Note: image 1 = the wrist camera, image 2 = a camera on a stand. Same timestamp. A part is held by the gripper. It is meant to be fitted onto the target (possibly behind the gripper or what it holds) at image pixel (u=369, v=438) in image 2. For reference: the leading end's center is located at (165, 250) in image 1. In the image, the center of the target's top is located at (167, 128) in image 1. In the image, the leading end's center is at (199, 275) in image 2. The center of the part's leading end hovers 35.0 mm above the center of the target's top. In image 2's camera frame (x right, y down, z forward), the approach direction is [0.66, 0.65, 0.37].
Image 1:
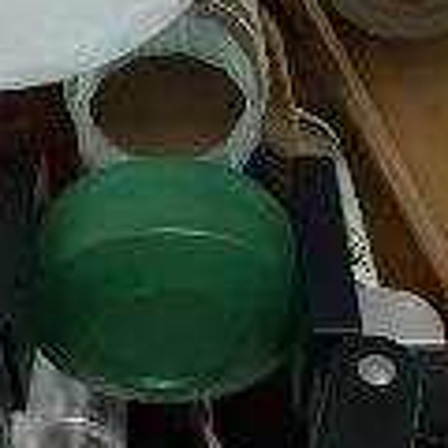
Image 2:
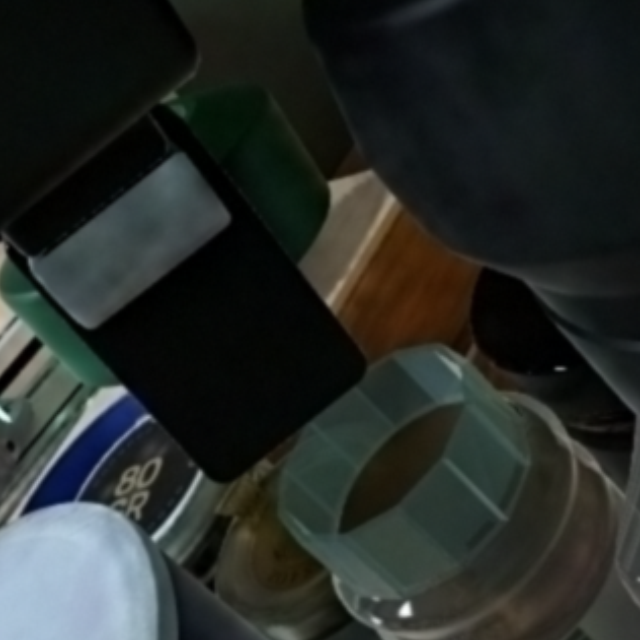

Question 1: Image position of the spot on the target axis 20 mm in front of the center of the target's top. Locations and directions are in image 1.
(168, 193)
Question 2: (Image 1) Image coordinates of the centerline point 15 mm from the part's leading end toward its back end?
(166, 325)
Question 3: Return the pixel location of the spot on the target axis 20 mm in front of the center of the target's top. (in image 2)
(275, 347)
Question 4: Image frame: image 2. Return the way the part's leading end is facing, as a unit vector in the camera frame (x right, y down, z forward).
[0.56, 0.74, 0.37]
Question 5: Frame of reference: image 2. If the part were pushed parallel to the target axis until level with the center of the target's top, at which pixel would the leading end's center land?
(370, 441)
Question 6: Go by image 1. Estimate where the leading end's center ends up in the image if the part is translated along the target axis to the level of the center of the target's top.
(164, 127)
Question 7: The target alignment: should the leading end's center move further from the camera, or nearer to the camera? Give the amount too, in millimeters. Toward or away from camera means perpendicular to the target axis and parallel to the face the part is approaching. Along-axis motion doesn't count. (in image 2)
further, 0.6 mm
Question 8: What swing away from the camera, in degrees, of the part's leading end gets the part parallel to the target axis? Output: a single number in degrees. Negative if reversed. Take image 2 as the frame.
0
